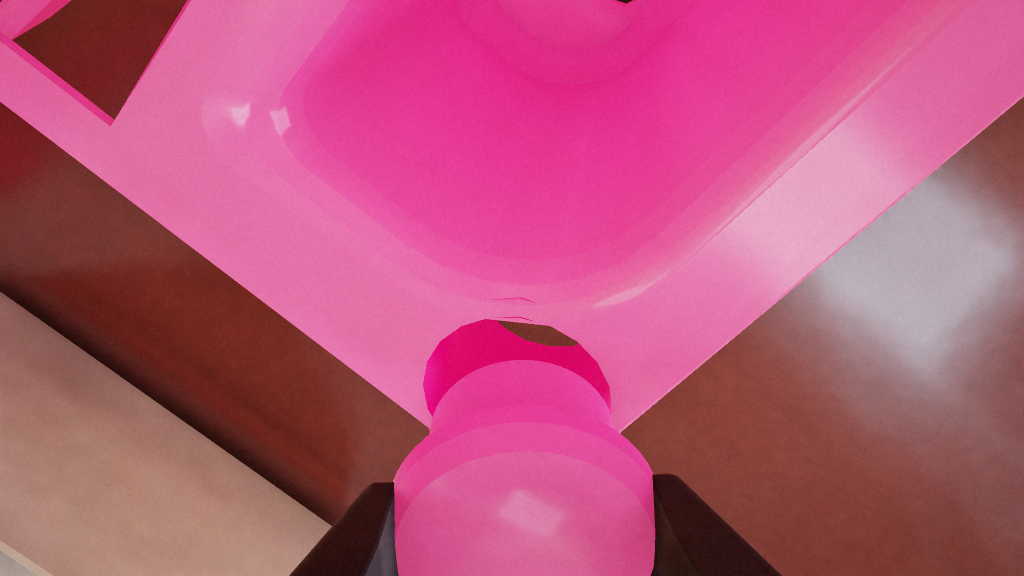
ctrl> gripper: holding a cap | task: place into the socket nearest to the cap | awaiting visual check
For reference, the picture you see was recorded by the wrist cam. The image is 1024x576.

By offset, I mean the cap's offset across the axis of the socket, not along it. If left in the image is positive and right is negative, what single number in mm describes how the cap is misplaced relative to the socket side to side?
-2.0 mm
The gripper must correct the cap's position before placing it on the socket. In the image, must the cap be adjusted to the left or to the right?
To the left
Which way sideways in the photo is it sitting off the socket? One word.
right
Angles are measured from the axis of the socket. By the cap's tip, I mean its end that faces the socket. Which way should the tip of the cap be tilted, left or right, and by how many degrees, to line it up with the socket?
Right, 11 degrees
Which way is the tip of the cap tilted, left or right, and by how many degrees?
Left, 11 degrees
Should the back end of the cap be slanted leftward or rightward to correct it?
It should be slanted leftward.
